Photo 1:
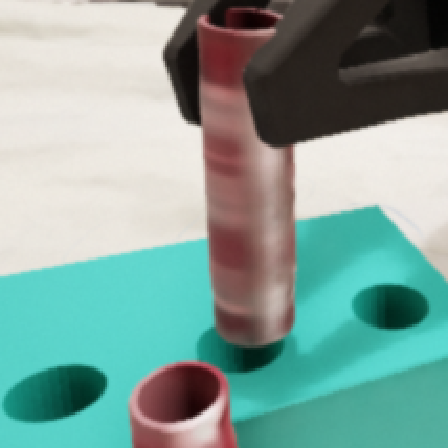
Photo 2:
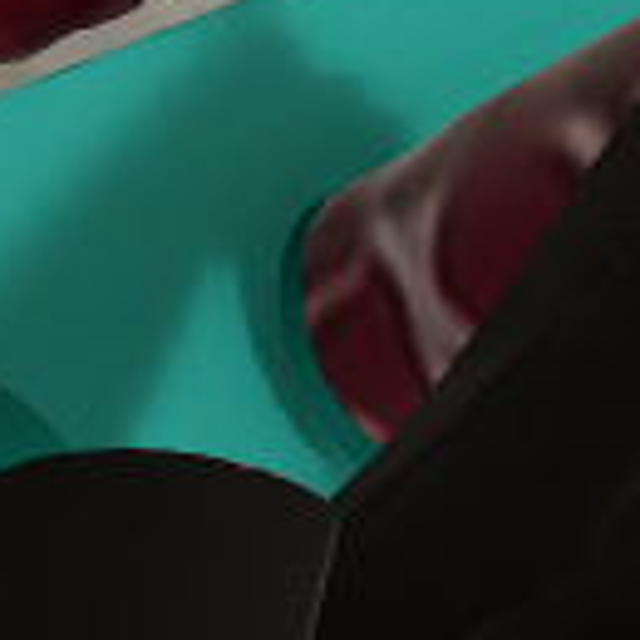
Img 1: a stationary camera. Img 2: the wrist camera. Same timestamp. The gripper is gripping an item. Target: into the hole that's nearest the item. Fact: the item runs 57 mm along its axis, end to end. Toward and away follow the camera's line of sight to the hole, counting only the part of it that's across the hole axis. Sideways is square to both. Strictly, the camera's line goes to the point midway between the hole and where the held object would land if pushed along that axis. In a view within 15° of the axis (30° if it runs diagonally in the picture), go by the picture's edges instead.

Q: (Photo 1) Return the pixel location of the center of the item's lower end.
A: (255, 323)
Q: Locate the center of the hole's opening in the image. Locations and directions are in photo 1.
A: (240, 344)
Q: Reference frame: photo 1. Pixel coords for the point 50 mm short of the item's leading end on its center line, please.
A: (245, 61)
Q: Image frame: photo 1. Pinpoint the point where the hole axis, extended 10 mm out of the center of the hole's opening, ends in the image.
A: (237, 297)
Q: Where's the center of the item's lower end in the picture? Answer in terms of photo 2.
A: (407, 330)
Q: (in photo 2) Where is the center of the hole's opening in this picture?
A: (401, 342)
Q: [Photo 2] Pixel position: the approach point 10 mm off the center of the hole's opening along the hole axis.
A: (518, 292)
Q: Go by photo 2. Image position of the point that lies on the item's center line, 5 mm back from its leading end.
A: (464, 303)
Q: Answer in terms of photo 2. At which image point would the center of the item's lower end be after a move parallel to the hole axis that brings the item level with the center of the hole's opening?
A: (362, 349)
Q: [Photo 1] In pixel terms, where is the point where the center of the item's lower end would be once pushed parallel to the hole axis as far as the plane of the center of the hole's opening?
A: (256, 342)
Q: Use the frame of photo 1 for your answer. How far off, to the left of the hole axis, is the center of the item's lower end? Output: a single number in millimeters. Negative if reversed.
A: -2.6
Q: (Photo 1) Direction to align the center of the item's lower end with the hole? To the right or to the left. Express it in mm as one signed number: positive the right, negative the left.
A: -2.6
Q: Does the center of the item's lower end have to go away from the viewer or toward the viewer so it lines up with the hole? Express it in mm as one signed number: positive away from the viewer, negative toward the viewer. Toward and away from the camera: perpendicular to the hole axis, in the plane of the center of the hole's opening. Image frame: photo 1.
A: 0.0
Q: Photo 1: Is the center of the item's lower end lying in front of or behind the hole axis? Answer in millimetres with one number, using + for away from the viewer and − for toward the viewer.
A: 0.0
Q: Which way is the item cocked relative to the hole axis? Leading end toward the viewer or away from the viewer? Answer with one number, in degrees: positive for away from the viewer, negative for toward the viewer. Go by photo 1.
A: 1
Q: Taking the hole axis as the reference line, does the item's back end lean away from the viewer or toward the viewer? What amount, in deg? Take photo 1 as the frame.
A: toward, 1°
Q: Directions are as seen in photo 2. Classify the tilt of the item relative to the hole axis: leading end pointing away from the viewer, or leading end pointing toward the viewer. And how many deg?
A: 0°
